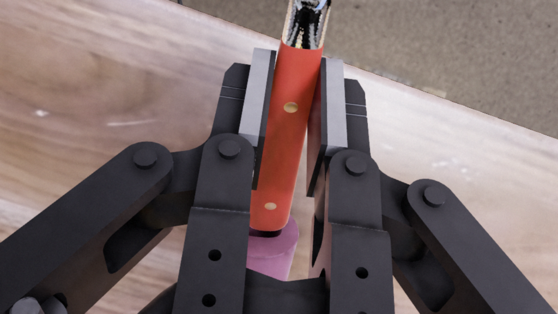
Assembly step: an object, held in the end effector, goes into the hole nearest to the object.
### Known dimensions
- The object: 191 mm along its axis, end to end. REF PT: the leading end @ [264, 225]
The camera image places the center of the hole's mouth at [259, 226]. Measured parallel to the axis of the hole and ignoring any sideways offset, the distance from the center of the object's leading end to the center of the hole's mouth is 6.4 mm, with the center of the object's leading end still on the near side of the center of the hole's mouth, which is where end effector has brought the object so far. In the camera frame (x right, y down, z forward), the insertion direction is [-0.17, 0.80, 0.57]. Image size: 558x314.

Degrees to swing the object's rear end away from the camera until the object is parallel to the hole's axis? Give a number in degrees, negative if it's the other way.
+11
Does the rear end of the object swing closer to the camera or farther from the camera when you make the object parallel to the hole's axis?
Farther
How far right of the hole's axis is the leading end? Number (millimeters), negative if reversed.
+1.9
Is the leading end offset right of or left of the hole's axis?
Right
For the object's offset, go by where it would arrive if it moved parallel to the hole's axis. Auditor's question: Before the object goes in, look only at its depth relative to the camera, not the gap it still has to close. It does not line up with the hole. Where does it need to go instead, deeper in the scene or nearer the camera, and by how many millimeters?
Deeper in the scene, 5.4 mm
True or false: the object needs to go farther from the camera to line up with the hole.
True
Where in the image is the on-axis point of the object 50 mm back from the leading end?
[283, 136]
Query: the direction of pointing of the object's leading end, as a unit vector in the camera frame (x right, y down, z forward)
[-0.14, 0.68, 0.72]
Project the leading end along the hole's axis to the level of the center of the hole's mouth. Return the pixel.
[262, 236]
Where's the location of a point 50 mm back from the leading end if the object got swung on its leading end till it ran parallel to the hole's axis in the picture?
[286, 119]
